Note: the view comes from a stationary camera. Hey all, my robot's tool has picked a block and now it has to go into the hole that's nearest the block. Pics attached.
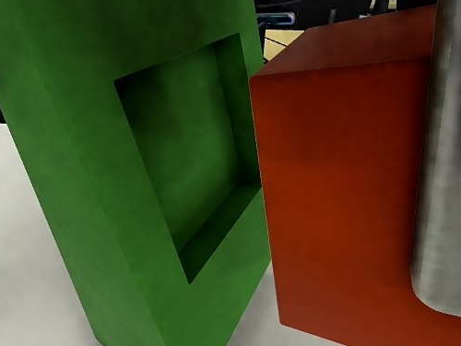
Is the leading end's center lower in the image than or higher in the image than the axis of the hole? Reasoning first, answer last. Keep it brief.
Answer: Leading end at [293, 159], hole at [216, 147]
Gap along the axis ≈ 22.1 mm
Pushed straight in, it lands at [215, 155]
Its miss has a component of 8.4 px toward the bottom of the picture
Scale that way ≈ 3.51 px/mm
Offset = 8.4 / 3.51 = 2.4 mm
Answer: Lower

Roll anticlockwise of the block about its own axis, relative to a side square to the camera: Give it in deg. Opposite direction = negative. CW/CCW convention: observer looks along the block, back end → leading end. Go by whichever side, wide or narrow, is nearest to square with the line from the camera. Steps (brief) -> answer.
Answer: Across its leading end, its midline runs from [286, 44] to [299, 241]
Square to the camera, that would run from [298, 49] to [289, 267]
So it's rolled about 29° anticlockwise
Answer: +29

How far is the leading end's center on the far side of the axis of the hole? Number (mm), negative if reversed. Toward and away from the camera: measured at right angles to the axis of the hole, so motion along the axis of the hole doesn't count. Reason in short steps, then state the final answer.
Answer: Leading end at [293, 159], hole at [216, 147]
Gap along the axis ≈ 22.1 mm
Pushed straight in, it lands at [215, 155]
Its miss has a component of 0.8 px nearer to the camera
Scale that way ≈ 1.93 px/mm
Offset = 0.8 / 1.93 = 0.4 mm
Answer: -0.4

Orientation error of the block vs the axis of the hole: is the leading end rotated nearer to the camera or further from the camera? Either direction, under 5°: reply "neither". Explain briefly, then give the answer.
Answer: If it were straight, the block would be seen about 71° from end-on
It's seen about 79° from end-on
Its back end leans 79 - 71 = 8° further from the camera, so its leading end points nearer to the camera
Answer: Nearer
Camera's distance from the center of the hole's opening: 8.3 cm
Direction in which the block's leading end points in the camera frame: [-0.86, -0.04, 0.52]
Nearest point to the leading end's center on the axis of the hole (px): [294, 148]
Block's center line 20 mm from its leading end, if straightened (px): [398, 163]
